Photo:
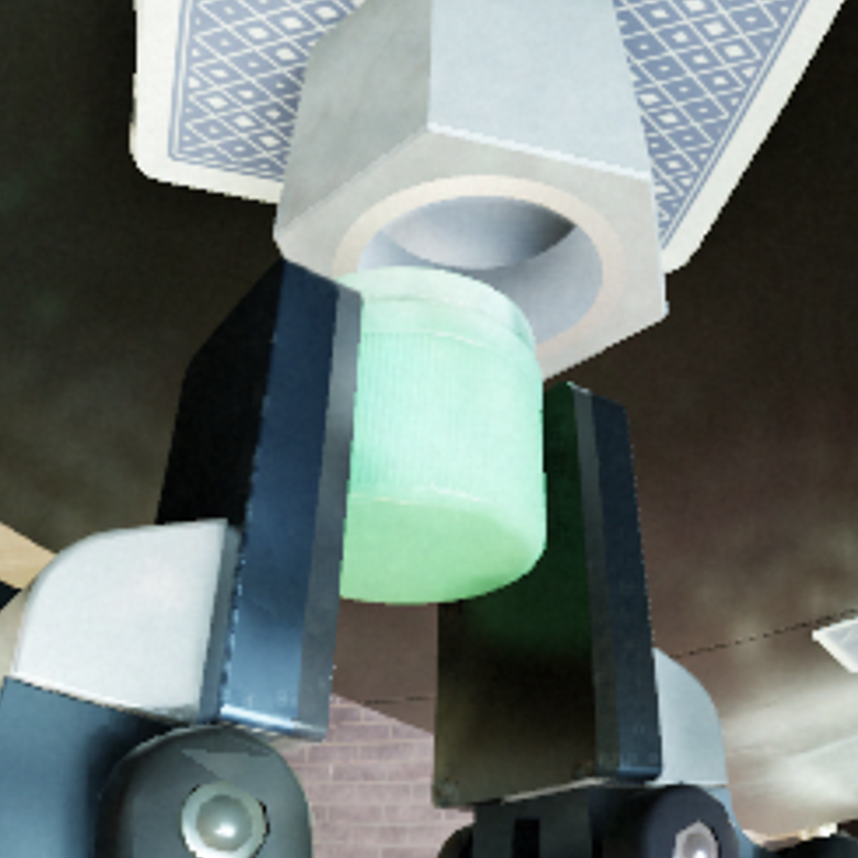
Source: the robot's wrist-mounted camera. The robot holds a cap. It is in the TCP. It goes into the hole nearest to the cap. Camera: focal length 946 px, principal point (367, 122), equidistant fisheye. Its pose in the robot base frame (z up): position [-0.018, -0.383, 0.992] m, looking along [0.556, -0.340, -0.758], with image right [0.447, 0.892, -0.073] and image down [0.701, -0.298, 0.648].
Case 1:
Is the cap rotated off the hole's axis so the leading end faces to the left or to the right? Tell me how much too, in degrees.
1° left

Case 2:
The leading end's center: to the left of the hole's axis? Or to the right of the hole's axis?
Left

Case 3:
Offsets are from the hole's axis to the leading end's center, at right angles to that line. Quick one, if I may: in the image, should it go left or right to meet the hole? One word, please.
right

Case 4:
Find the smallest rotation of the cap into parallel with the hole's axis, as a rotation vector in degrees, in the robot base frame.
[1, 0, 0]

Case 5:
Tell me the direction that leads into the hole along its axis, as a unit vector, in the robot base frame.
[0.00, 0.00, -1.00]

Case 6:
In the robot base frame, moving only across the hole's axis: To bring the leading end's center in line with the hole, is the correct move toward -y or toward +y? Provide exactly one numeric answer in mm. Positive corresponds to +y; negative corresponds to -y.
5.6

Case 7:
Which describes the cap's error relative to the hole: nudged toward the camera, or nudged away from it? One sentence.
It's nudged toward the camera.

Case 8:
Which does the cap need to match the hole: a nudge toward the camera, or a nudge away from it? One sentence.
It needs a nudge away from the camera.

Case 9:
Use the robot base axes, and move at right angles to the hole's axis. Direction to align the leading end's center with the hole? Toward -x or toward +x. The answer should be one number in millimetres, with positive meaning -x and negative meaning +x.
-5.6

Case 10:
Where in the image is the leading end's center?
(406, 347)

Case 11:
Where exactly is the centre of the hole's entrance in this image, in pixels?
(479, 282)

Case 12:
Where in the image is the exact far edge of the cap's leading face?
(408, 414)

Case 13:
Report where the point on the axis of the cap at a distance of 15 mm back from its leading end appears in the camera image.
(400, 482)

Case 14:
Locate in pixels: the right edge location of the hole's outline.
(602, 283)

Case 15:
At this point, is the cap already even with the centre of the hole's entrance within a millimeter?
No

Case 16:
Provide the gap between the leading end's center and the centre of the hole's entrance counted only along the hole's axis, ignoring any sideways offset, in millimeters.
11.0

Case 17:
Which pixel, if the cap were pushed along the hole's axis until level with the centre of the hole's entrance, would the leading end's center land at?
(411, 264)

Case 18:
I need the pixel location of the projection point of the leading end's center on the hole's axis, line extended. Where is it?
(480, 365)
